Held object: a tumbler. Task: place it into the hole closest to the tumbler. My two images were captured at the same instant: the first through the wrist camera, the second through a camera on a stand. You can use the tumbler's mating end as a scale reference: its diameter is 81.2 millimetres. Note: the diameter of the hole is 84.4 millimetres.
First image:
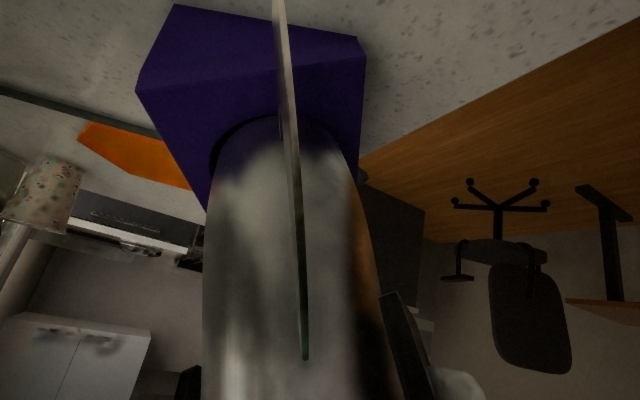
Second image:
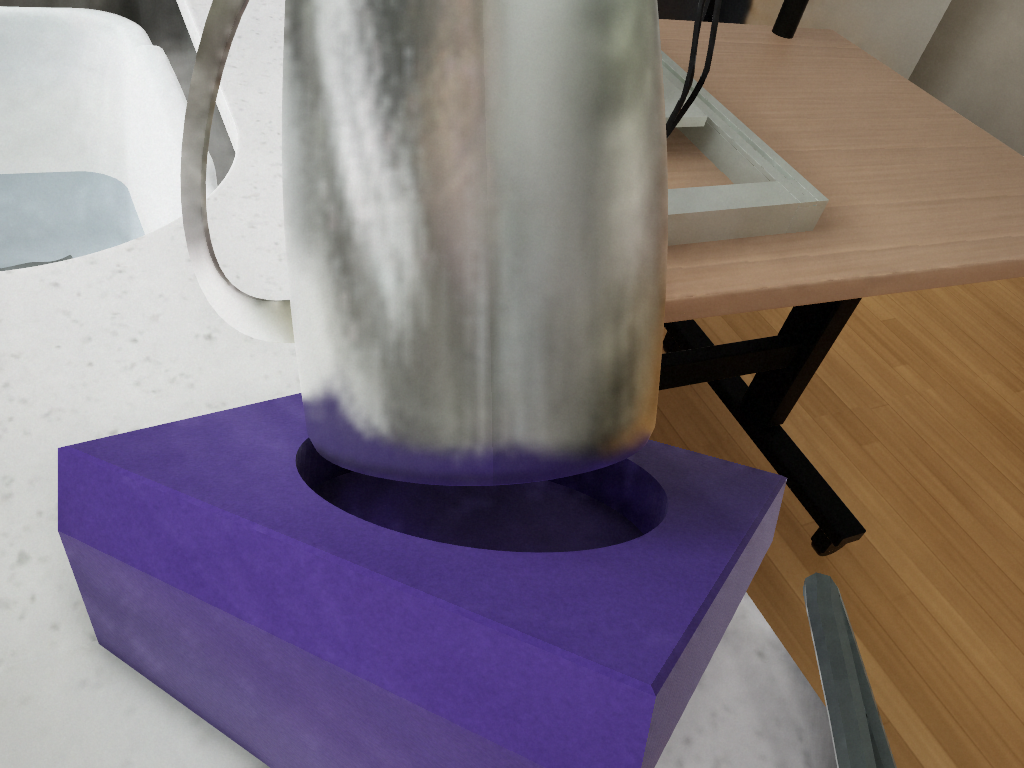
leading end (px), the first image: x=282, y=168
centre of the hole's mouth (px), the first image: x=275, y=167
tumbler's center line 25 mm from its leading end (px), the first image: x=284, y=195
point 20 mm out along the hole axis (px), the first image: x=279, y=189
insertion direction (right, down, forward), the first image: [-0.21, -0.77, 0.60]
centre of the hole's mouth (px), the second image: x=484, y=467
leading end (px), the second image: x=482, y=432
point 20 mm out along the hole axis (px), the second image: x=496, y=384
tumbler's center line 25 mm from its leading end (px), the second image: x=480, y=327
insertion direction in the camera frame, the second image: [-0.14, 0.96, 0.23]
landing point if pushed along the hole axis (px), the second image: x=479, y=458
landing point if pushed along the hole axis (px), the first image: x=280, y=162

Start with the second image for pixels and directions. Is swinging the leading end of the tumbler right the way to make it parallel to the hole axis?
no

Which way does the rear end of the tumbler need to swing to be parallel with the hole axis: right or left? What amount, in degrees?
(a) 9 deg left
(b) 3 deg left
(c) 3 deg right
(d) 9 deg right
d

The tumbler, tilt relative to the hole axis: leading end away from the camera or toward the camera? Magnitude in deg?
1 deg toward

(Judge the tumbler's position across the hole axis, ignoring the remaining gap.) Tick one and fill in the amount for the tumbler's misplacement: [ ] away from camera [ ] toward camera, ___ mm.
Away from camera, 5.8 mm

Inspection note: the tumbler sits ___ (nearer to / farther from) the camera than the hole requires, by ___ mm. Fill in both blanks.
Farther from, 5.8 mm
